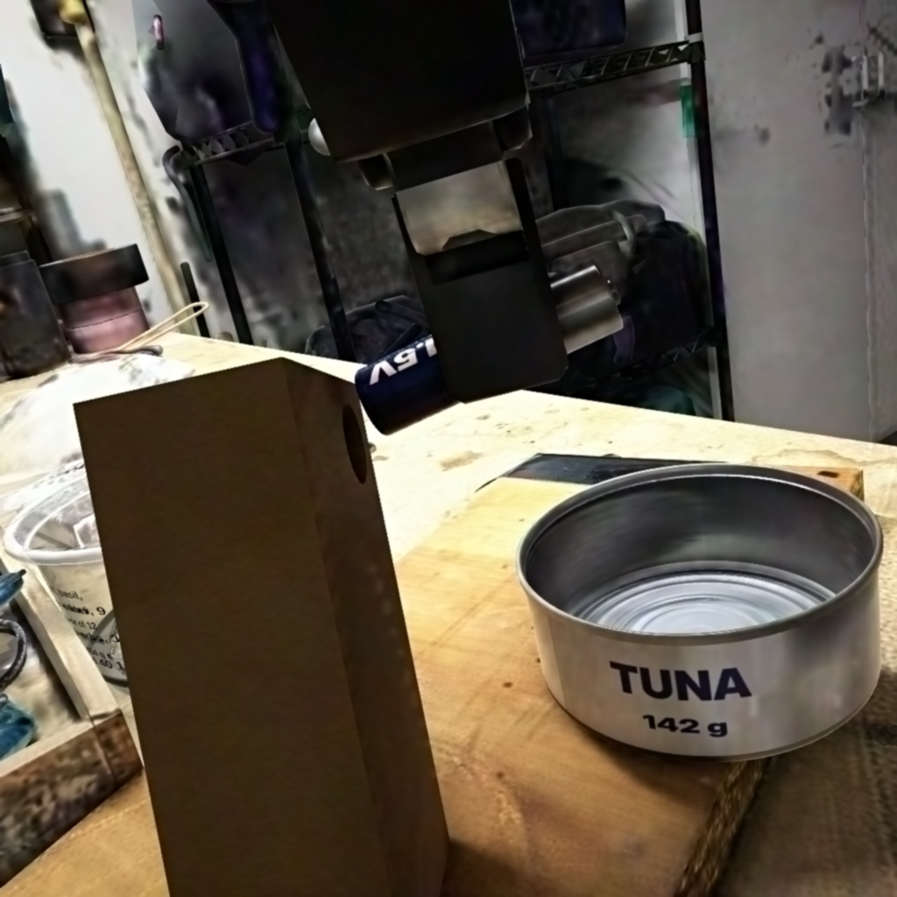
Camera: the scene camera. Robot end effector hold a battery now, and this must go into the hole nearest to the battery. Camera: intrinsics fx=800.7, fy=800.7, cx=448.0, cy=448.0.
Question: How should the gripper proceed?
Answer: Tilt the battery's tail end 12.4° toward the bottom of the picture and 5.5° further from the camera, pivoting on its leading end. Move the battery 6.7 mm toward the bottom of the picture and 2.8 mm further from the camera. Then guide it straight in.
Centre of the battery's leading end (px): [371, 404]
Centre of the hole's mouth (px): [355, 443]
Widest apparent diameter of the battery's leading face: 73 px
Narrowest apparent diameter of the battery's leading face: 19 px
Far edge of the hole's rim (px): [362, 440]
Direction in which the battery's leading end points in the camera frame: [-0.89, 0.40, 0.20]
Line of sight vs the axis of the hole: 78.1°
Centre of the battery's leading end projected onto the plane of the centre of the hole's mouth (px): [344, 409]
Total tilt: 13.6°
